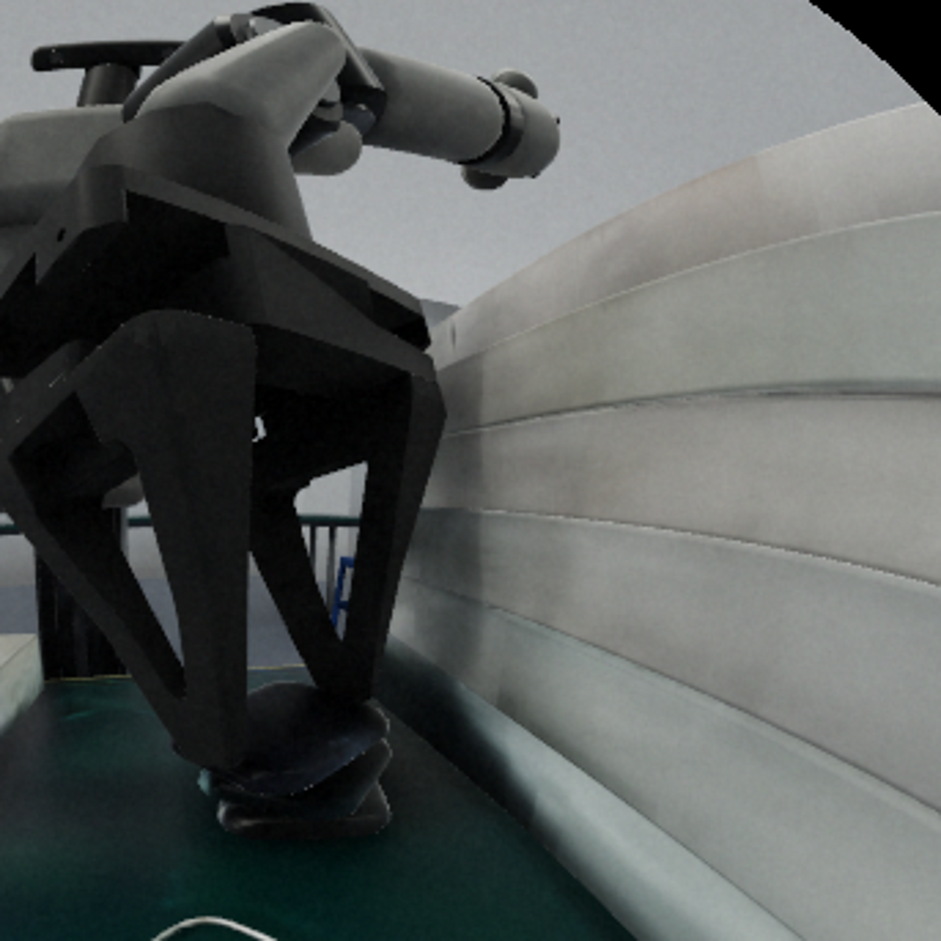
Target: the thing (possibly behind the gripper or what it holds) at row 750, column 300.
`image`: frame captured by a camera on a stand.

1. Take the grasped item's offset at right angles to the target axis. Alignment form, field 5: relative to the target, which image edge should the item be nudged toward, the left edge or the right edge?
Right edge

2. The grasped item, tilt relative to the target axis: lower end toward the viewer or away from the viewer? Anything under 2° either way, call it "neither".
away

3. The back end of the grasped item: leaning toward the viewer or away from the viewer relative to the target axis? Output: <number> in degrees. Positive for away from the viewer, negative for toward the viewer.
-4.4

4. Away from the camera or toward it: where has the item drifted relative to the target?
Toward it

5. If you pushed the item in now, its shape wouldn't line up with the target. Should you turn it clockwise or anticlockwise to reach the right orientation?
Turn it anticlockwise.

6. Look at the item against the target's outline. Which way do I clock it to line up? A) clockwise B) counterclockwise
B
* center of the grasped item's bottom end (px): [282, 733]
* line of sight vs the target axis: 65.6°
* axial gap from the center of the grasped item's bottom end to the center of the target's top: 6.3 mm
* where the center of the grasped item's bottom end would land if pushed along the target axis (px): [282, 758]
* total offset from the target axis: 6.2 mm
